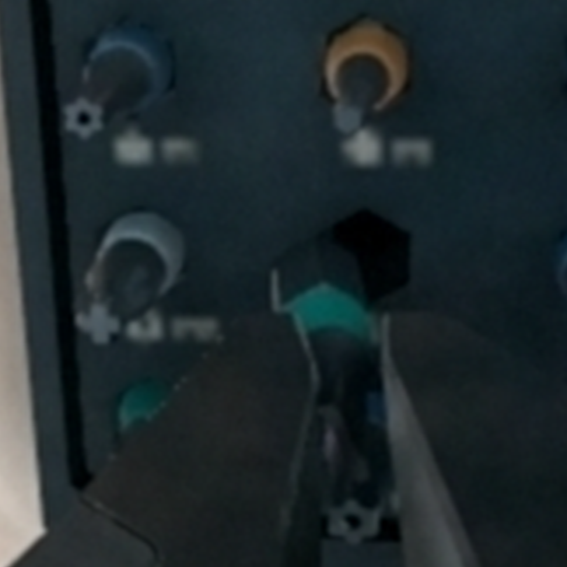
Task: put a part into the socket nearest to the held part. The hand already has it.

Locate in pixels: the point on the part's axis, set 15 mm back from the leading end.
(330, 364)

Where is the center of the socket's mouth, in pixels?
(364, 257)

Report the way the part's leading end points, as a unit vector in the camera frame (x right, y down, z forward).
[-0.01, -0.43, 0.90]

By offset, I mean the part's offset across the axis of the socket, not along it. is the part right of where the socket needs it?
no

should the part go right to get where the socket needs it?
yes

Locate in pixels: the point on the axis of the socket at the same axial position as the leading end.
(363, 262)

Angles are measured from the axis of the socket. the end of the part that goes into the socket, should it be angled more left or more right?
right

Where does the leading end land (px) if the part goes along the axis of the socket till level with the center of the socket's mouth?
(315, 269)

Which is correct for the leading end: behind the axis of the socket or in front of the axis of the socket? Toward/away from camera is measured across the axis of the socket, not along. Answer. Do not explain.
Behind

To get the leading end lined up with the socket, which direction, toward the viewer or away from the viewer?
Toward

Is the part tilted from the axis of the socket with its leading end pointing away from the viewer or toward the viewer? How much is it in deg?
1° toward

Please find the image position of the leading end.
(313, 274)
